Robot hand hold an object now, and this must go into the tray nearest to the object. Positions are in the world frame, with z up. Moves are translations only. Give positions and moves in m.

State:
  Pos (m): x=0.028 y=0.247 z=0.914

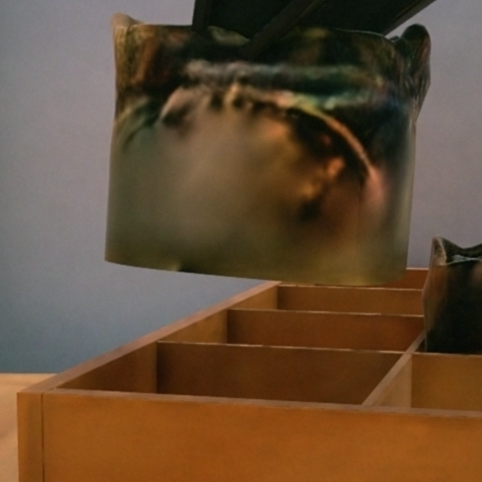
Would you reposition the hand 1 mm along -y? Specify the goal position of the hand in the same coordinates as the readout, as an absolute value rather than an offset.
x=0.028 y=0.246 z=0.914
